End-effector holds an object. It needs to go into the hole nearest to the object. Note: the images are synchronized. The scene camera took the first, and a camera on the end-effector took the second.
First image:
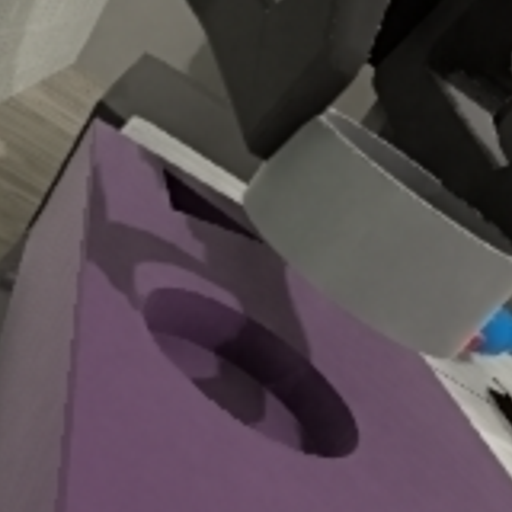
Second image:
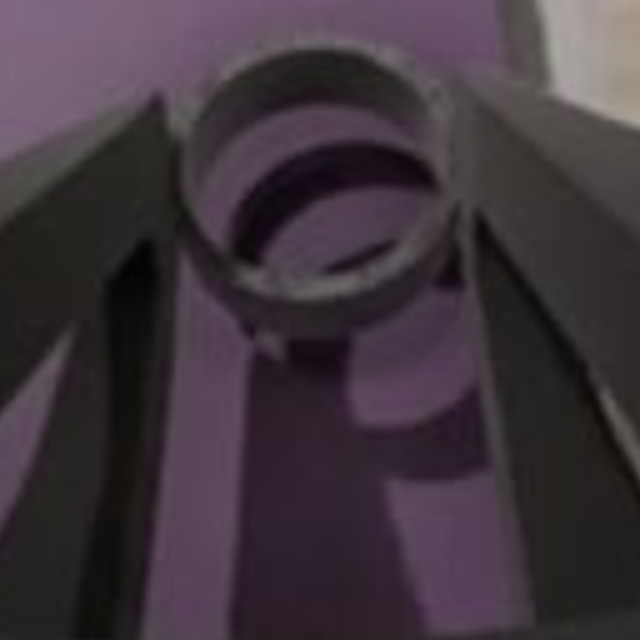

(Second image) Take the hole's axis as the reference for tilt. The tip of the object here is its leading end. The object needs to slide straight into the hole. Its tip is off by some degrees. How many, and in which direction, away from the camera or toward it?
4 degrees, toward the camera.
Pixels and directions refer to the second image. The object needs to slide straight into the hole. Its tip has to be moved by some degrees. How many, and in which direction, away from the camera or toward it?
4 degrees, away from the camera.
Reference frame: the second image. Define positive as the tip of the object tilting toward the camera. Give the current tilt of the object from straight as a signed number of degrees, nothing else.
4
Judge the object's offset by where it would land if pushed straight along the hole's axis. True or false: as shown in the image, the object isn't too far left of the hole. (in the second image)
False
